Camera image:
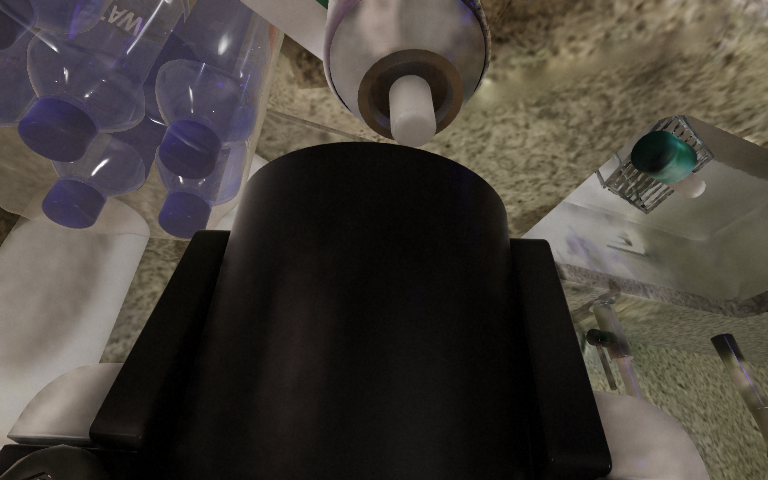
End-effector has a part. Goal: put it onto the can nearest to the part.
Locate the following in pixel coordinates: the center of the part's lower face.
[373, 230]

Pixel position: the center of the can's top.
[413, 132]

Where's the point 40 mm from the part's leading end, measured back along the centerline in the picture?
[354, 457]

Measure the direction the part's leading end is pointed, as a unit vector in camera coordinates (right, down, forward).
[0.06, -0.87, 0.48]

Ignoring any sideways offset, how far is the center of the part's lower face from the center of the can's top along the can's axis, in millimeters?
36 mm

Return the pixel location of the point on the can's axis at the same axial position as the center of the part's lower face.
[425, 244]

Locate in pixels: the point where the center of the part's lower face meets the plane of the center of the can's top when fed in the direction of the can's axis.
[372, 117]

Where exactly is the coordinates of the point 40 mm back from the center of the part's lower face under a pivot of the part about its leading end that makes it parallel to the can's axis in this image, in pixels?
[376, 454]

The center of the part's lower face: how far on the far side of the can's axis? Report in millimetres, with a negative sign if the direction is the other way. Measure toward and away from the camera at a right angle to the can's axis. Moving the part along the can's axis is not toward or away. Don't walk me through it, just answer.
-6

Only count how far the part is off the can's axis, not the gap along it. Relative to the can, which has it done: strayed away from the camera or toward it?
toward

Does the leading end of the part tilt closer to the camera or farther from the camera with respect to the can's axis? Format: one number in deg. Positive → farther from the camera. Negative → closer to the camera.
-6.8

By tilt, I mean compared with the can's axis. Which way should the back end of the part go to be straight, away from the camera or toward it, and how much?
Toward the camera, 6.8 degrees.
